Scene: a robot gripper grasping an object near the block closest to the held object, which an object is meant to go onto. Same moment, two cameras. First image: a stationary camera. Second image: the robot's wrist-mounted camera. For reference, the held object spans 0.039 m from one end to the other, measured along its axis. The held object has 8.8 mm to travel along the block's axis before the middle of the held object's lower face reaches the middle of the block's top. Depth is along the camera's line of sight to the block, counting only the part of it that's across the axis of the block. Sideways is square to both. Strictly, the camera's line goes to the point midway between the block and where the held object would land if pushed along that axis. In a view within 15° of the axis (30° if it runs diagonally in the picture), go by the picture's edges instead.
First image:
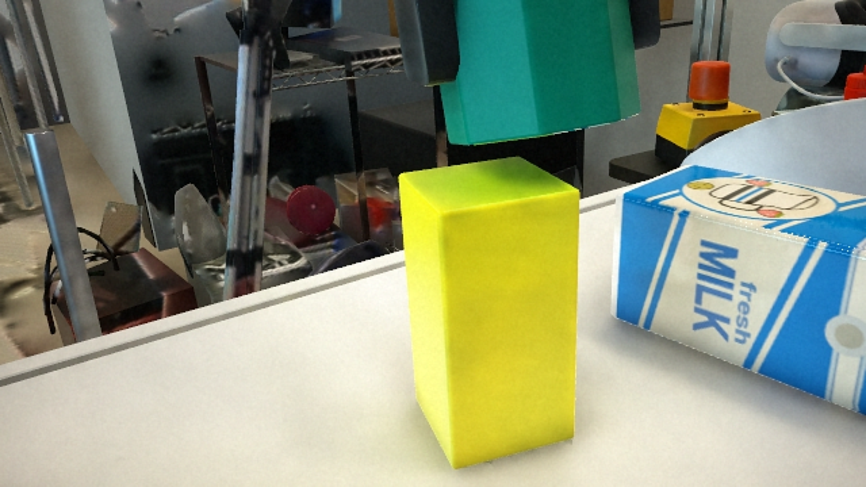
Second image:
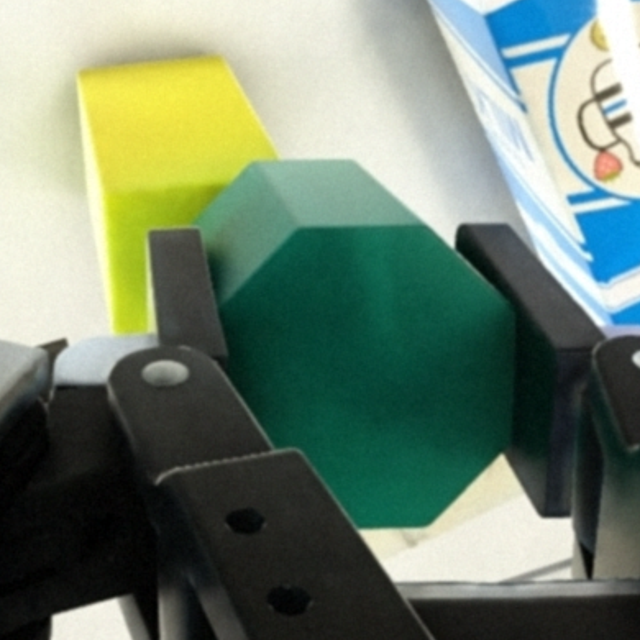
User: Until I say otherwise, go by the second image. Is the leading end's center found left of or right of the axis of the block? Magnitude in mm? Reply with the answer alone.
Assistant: right, 14 mm
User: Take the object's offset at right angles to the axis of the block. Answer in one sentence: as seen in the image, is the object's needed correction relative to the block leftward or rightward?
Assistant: Its needed correction is leftward.
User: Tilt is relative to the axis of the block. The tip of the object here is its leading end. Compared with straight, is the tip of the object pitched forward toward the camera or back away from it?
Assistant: The tip is pitched back away from the camera.
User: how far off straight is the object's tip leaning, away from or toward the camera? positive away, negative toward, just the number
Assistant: +13°
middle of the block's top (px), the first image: (483, 180)
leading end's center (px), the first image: (543, 129)
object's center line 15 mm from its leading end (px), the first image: (533, 56)
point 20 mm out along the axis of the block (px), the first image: (480, 83)
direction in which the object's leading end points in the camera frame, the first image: [0.17, 0.97, 0.19]
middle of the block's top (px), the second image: (202, 269)
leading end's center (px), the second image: (304, 281)
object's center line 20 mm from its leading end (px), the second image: (331, 326)
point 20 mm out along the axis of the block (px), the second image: (225, 337)
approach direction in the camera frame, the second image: [-0.09, -0.34, 0.94]
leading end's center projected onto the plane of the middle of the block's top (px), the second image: (290, 254)
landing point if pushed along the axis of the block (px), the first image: (543, 169)
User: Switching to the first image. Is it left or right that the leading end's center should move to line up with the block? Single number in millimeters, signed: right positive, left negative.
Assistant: -13
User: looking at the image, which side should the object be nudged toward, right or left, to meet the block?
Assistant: left
